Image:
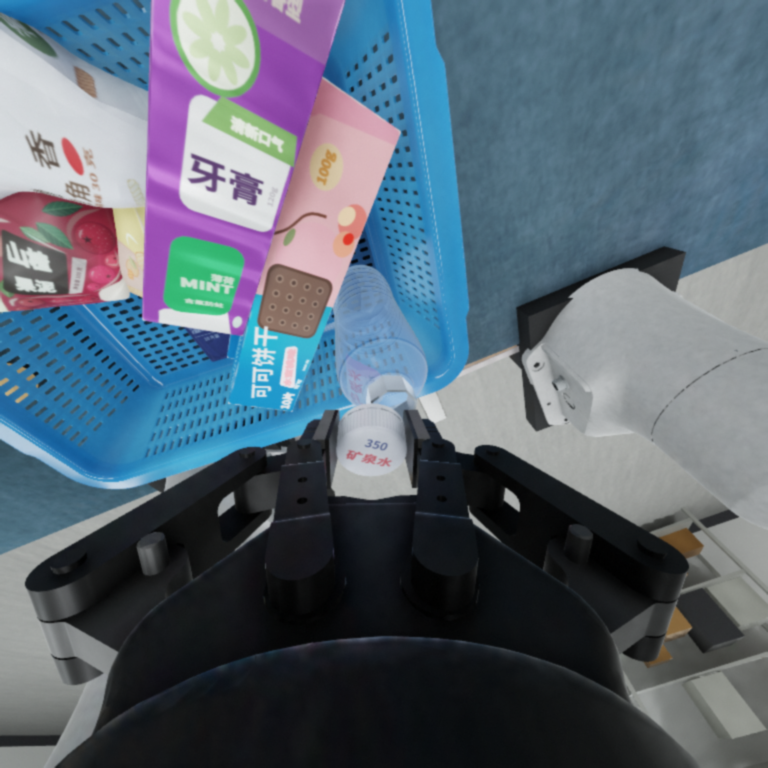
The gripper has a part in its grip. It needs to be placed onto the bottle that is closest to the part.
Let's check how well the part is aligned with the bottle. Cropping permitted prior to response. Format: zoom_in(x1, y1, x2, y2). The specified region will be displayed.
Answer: zoom_in(290, 350, 450, 510)
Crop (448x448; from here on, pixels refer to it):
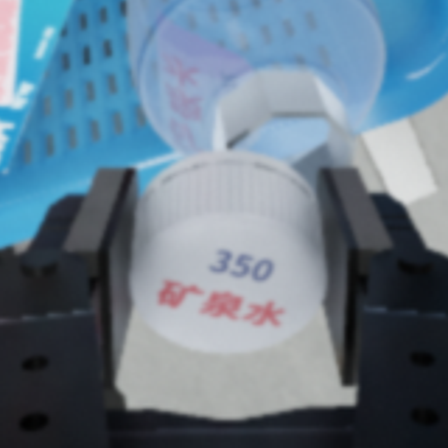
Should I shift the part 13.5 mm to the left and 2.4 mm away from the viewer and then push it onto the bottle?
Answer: Not yet. That move goes the wrong way. Swing the part's back end 7° to the right and 3° away from the viewer, pivoting on its leading end. Shift the part 13.5 mm to the right and 2.4 mm away from the viewer. Then guide it straight on.
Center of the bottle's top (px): (289, 164)
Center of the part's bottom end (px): (228, 220)
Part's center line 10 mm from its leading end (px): (228, 261)
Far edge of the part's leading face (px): (244, 283)
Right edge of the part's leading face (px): (319, 206)
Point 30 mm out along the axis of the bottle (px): (323, 283)
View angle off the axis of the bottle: 43°
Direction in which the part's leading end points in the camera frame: [-0.04, -0.57, 0.82]
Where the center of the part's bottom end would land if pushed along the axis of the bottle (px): (218, 172)
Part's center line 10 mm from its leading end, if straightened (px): (236, 262)
